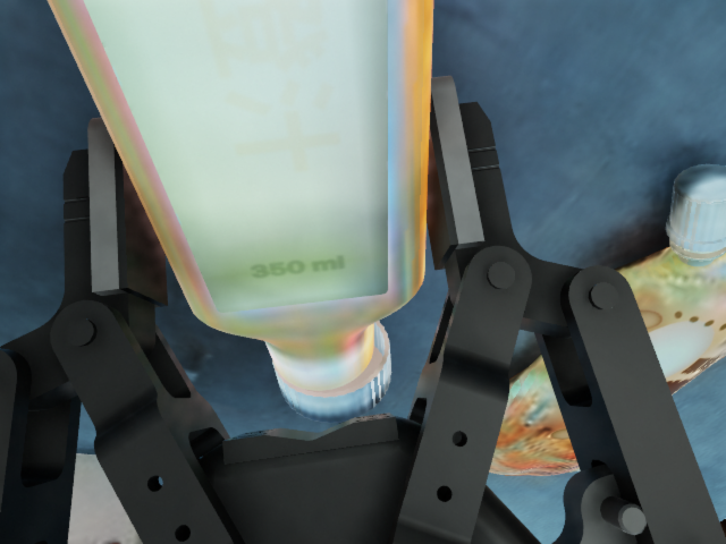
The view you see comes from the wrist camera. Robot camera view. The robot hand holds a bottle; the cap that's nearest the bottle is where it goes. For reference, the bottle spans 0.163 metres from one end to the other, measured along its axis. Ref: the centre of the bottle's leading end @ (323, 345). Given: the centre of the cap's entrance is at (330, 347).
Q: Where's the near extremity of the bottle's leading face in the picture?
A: (331, 389)
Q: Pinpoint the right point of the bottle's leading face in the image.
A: (373, 336)
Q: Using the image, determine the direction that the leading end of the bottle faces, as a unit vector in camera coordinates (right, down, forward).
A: [0.06, 0.68, 0.73]
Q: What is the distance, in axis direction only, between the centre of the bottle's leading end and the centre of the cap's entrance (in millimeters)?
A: 8.1
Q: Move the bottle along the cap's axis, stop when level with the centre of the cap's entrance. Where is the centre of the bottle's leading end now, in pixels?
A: (326, 361)
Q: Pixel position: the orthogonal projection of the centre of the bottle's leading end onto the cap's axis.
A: (327, 331)
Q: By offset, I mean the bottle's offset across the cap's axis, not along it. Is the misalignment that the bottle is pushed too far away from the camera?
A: No
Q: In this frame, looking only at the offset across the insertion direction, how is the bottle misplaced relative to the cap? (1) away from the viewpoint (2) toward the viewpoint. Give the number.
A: 2
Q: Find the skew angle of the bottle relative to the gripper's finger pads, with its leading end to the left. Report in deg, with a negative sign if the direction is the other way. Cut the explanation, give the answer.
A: 0
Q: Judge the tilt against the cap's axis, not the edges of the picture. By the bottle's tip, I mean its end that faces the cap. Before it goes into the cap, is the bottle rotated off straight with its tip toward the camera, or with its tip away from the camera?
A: It's rotated with its tip away from the camera.
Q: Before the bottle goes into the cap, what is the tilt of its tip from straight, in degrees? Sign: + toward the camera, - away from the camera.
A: -4°
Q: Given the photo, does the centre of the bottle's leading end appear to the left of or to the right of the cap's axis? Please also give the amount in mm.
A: 2.4 mm left
